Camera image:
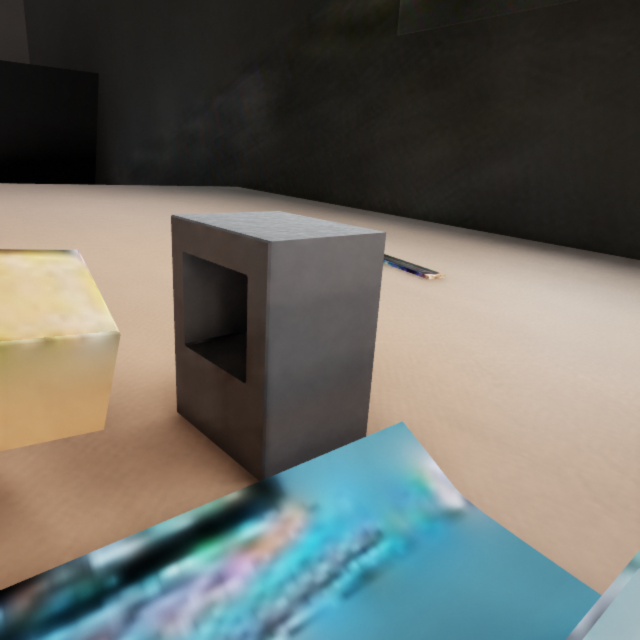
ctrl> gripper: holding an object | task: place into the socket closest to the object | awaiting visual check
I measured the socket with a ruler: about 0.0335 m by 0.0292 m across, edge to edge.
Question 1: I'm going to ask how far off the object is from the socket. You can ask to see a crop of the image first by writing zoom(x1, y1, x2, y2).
zoom(0, 160, 380, 540)
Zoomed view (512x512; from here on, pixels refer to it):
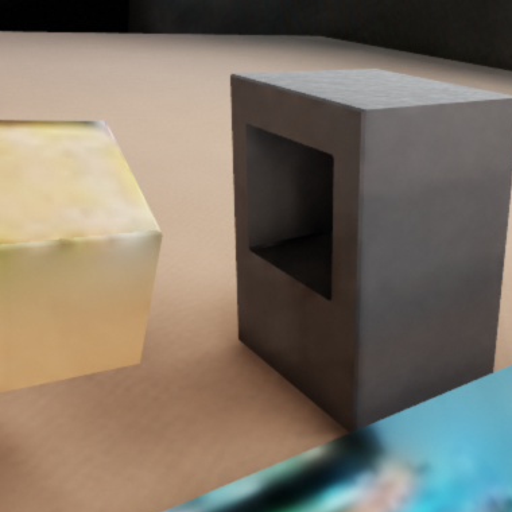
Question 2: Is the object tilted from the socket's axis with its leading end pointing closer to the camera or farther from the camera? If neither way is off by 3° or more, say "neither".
neither
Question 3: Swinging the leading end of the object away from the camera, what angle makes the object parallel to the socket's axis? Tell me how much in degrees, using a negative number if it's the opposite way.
+0.3
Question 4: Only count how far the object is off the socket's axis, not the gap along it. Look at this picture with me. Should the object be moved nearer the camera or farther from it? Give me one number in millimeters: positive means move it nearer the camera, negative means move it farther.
-1.1 mm
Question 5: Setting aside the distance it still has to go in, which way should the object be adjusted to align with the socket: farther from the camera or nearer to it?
Farther
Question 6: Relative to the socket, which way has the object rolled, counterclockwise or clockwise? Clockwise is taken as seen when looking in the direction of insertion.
clockwise
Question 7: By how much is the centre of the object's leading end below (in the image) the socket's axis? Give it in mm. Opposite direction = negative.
+0.5
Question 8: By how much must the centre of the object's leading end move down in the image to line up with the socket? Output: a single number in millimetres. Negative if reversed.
-0.5
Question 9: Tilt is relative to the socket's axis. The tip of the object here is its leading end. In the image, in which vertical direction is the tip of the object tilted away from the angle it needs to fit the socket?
Down
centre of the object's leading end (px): (124,239)
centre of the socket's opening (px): (286,208)
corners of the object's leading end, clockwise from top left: (106,119), (168,231), (143,364), (92,245)
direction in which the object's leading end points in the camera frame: [0.76, -0.08, 0.64]
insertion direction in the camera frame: [0.75, -0.16, 0.65]
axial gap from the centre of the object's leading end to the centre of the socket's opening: 32.4 mm
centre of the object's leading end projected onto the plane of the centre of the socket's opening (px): (289,209)
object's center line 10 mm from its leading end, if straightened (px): (61,250)
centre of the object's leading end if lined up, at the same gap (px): (122,237)
